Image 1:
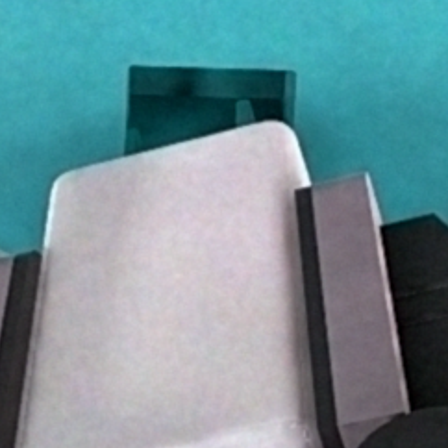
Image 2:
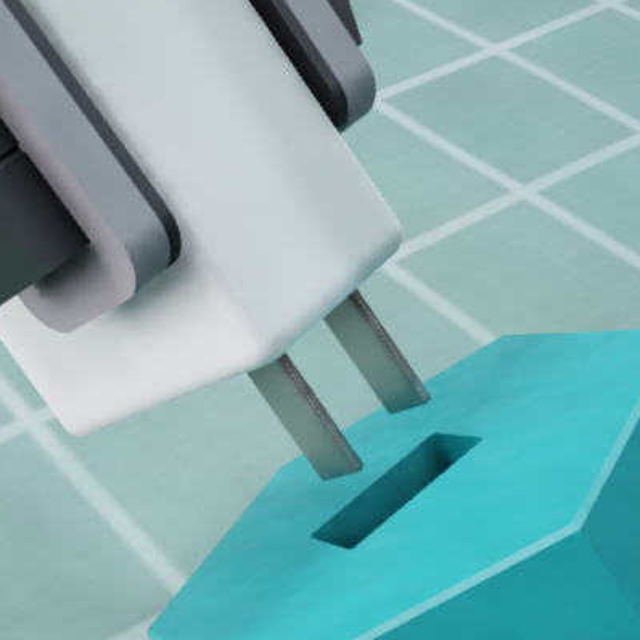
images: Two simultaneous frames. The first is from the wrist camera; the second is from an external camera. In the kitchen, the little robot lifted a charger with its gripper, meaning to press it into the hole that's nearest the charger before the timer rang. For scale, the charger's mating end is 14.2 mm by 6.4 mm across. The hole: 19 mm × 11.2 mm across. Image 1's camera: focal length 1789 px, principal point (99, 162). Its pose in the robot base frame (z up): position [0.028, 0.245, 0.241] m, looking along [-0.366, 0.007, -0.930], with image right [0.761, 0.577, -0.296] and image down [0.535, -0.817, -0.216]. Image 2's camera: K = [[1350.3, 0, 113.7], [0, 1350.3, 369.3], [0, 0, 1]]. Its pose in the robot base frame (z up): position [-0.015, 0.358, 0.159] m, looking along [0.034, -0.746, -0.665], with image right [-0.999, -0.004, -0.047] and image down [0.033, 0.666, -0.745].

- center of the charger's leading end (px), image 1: (194, 137)
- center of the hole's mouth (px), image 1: (210, 112)
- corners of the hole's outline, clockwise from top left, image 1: (127, 65), (297, 70), (291, 158), (124, 153)
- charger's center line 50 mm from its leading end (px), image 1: (189, 427)
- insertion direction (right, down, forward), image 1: [0.04, -0.48, 0.88]
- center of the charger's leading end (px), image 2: (378, 440)
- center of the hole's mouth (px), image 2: (394, 488)
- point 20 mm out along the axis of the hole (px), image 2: (290, 339)
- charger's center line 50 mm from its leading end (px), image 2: (109, 54)
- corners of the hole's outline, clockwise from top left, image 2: (308, 537), (433, 432), (484, 437), (351, 550)
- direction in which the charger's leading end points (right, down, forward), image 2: [0.58, 0.81, 0.11]
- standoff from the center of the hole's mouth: 5.1 mm
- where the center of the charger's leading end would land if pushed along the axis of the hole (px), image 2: (404, 478)
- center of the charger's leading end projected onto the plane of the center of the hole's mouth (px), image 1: (194, 116)

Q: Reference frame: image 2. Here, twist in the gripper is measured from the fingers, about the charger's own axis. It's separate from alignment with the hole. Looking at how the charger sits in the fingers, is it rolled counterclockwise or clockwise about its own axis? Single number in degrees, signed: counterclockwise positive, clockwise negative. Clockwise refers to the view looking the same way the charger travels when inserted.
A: +1

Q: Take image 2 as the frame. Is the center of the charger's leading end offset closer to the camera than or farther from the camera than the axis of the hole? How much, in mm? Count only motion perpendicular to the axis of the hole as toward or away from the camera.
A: farther, 1.1 mm

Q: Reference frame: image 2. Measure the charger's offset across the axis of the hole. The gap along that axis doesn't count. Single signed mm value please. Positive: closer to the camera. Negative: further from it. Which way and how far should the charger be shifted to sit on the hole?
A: 1.1

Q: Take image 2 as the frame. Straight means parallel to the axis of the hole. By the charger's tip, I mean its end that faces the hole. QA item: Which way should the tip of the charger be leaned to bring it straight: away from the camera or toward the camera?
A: The tip should be leaned 3° away from the camera.

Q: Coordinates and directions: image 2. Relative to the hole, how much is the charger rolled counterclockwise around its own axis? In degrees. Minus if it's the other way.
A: +19

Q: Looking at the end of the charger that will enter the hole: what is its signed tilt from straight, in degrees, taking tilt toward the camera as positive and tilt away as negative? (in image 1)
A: 3°

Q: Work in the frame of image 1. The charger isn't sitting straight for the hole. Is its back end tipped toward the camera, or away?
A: Away

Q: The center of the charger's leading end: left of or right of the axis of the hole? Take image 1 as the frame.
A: left

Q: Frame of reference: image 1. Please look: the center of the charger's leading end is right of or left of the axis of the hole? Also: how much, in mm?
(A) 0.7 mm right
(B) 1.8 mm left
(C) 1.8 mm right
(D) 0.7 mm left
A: B
